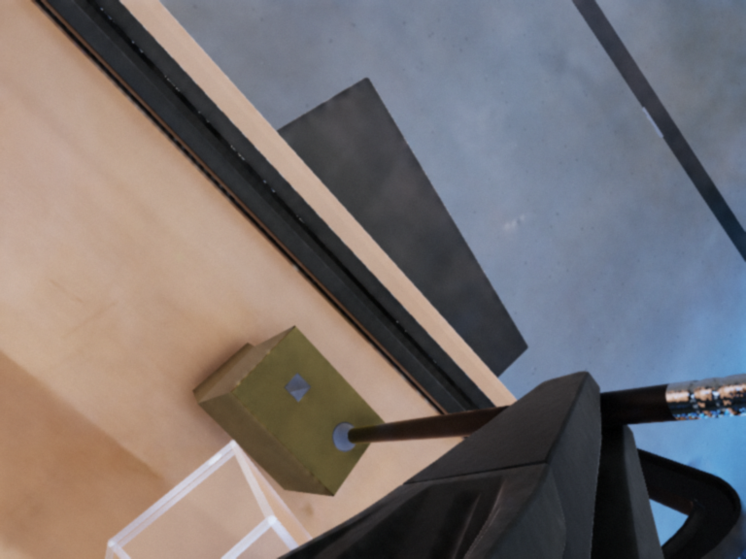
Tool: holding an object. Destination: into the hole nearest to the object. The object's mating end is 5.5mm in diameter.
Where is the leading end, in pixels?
(352, 436)

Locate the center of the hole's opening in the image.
(345, 436)

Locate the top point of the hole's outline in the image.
(344, 423)

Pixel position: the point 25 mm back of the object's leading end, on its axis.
(396, 431)

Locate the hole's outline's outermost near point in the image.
(333, 437)

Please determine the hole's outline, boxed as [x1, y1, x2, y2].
[333, 423, 356, 450]

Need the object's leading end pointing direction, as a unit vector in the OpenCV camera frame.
[-0.53, 0.30, 0.79]

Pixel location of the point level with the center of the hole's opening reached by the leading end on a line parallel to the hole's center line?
(340, 436)

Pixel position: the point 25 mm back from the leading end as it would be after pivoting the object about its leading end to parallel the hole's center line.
(395, 432)

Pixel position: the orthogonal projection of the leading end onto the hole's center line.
(356, 435)

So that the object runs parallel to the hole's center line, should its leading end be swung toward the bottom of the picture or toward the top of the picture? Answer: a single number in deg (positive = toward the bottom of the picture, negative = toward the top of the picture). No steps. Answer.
-1.0

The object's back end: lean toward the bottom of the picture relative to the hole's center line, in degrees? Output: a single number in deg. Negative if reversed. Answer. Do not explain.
-1.0

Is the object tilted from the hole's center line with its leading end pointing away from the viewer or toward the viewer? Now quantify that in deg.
Toward, 0.6 degrees

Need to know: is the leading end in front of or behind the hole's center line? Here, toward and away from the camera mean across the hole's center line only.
In front
